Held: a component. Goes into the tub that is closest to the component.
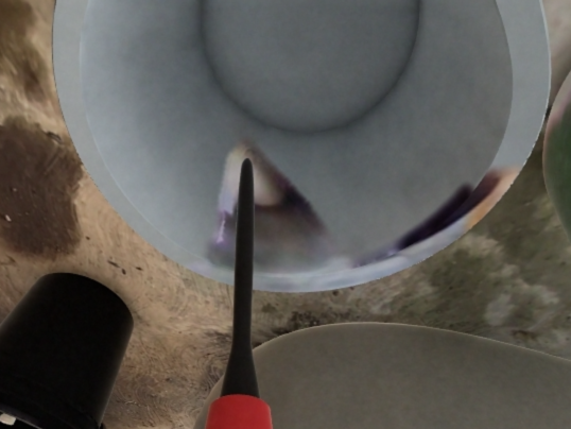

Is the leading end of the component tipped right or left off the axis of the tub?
left

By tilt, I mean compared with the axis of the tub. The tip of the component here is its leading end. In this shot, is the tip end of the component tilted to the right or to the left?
It's tilted to the left.

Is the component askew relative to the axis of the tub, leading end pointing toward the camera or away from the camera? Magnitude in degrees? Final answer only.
4.4 deg toward

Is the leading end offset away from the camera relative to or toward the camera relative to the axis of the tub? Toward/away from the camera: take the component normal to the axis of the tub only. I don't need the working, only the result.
away

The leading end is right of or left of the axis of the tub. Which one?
left

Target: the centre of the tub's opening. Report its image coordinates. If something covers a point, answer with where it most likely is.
(278, 129)

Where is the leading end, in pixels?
(247, 161)

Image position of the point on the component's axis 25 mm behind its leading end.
(246, 195)

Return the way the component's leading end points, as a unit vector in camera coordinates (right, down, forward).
[0.03, -0.81, 0.59]

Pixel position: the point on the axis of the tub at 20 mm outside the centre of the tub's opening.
(272, 150)

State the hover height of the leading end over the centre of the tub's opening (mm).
16.8

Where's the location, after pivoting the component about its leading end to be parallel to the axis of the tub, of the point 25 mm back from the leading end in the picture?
(237, 189)

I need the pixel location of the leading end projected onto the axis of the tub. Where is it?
(273, 146)

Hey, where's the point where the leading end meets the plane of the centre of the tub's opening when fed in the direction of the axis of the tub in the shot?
(253, 144)

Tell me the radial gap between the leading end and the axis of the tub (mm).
15.4
